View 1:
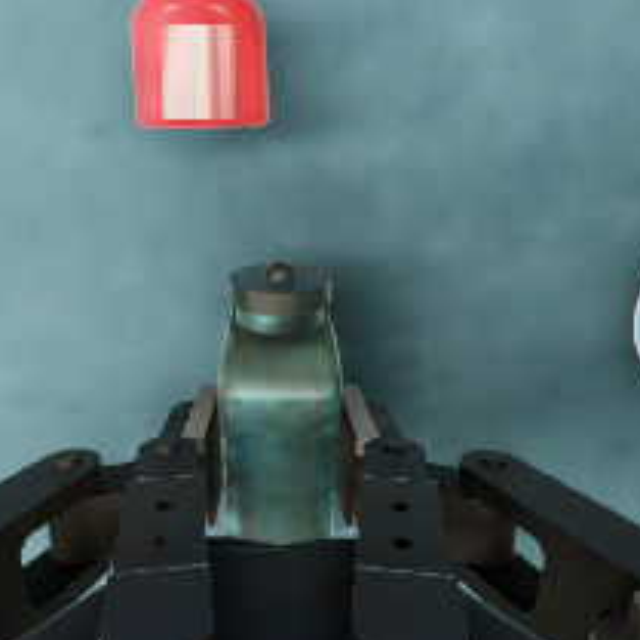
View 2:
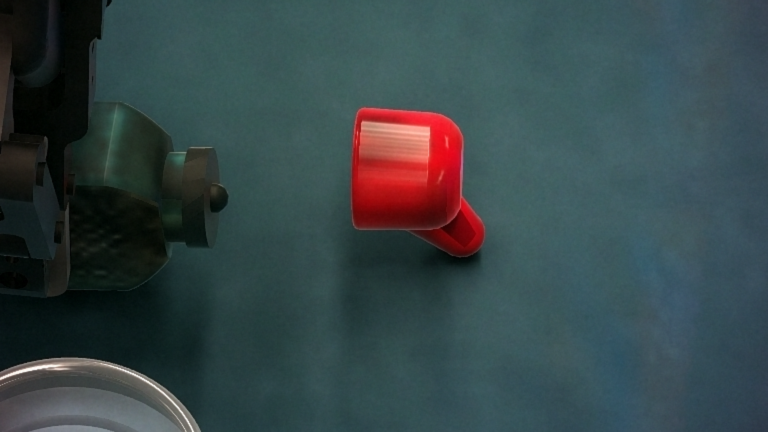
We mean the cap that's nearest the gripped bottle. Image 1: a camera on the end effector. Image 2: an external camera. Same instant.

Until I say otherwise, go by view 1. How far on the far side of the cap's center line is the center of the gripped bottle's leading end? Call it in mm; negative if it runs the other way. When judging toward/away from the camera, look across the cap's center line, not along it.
-8.7

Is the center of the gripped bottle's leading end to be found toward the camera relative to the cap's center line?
Yes

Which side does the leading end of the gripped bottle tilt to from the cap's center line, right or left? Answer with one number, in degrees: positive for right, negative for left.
0

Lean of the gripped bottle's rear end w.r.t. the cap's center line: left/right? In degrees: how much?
0 degrees

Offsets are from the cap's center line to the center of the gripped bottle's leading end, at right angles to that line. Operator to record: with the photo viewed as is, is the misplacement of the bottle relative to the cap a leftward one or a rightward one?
Rightward

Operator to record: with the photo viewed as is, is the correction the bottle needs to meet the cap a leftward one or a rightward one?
Leftward

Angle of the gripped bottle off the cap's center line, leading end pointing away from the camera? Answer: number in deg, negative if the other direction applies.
-3

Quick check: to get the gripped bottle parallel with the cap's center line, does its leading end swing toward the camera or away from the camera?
Away
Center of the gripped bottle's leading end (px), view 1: (280,260)
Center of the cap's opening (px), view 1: (204,126)
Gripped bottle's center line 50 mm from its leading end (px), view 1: (279,444)
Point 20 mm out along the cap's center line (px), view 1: (209,220)
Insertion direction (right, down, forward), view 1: [-0.01, -0.90, -0.43]
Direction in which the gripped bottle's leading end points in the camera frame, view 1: [-0.01, -0.88, -0.47]
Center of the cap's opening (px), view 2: (355,168)
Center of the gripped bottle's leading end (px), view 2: (228,198)
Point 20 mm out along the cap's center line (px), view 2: (270,165)
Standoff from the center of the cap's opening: 27.7 mm
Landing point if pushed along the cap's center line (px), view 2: (349,203)
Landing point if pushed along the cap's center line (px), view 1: (279,125)

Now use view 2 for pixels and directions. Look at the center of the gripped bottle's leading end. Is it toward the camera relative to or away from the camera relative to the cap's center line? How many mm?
Toward, 16.4 mm
